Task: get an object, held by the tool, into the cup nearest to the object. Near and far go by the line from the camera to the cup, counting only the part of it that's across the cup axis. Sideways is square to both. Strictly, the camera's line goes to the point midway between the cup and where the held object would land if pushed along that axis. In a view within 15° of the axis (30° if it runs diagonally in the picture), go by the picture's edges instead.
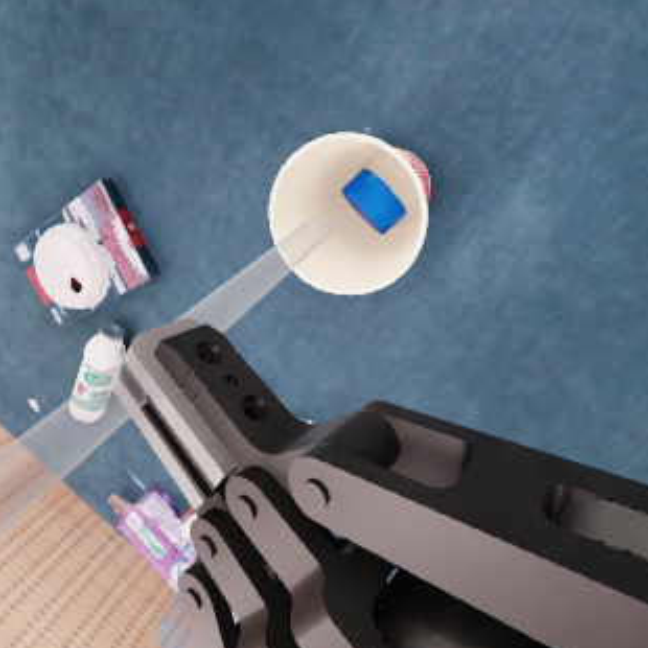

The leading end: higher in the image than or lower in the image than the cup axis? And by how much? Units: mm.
Higher, 2 mm
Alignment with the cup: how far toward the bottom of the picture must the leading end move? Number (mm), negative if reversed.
2
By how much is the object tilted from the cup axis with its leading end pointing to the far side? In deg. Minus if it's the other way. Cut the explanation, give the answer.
-4
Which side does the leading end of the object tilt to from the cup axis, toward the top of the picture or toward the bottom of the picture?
Up
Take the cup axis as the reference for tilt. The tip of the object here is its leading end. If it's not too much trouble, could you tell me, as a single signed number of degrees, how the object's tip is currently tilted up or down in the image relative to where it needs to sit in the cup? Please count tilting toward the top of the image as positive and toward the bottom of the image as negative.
+4°
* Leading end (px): (319, 228)
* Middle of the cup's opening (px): (342, 218)
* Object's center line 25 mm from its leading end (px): (297, 246)
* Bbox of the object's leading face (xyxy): [307, 215, 331, 240]
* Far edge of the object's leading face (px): (309, 233)
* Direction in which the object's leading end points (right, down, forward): [0.45, -0.40, 0.80]
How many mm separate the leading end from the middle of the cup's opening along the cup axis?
Can't tell exactly at this size: about 25 to 50 mm. A closer look would settle it.
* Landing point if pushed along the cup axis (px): (339, 216)
